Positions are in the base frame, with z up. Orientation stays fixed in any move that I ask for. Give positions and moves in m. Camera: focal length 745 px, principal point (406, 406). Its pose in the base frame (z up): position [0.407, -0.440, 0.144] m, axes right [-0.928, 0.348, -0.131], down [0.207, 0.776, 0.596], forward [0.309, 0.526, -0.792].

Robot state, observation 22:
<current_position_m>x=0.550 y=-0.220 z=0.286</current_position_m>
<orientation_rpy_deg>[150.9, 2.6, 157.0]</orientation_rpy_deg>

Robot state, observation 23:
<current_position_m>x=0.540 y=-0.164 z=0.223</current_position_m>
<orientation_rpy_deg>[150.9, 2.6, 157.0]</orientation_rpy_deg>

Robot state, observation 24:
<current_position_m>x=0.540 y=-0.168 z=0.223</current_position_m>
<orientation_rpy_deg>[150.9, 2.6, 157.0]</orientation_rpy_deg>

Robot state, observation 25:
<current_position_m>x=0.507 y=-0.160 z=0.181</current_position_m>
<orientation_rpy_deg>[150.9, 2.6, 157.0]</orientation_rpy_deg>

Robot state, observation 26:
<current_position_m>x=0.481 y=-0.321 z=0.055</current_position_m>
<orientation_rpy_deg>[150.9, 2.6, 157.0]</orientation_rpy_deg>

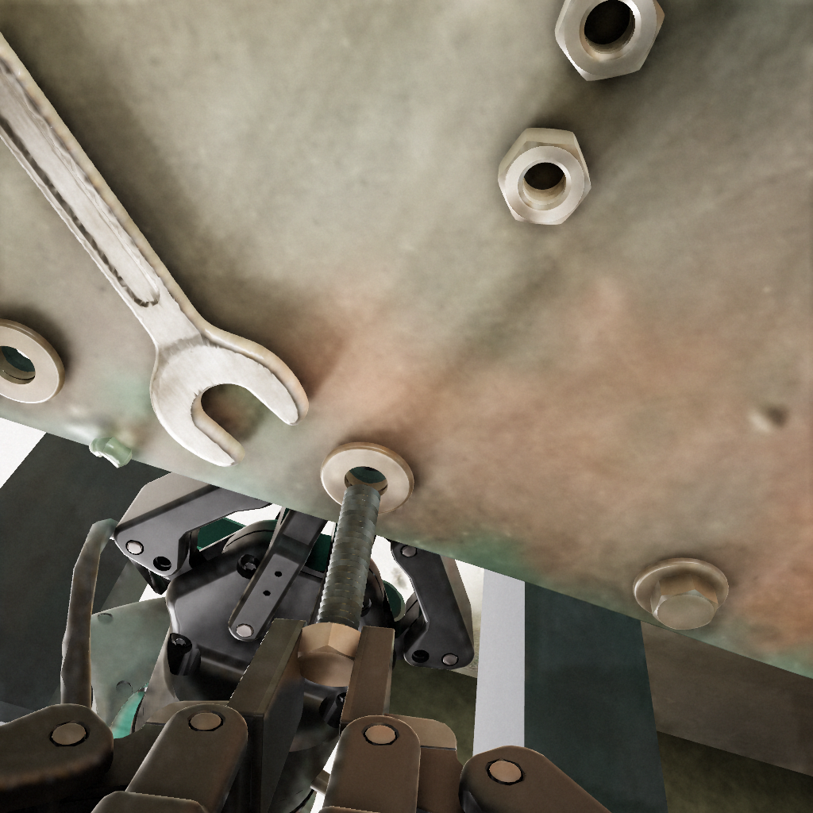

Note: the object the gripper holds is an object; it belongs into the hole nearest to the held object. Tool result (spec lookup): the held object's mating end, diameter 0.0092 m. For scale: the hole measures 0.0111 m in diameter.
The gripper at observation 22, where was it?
x=0.550 y=-0.220 z=0.286
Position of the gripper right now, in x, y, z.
x=0.481 y=-0.321 z=0.055
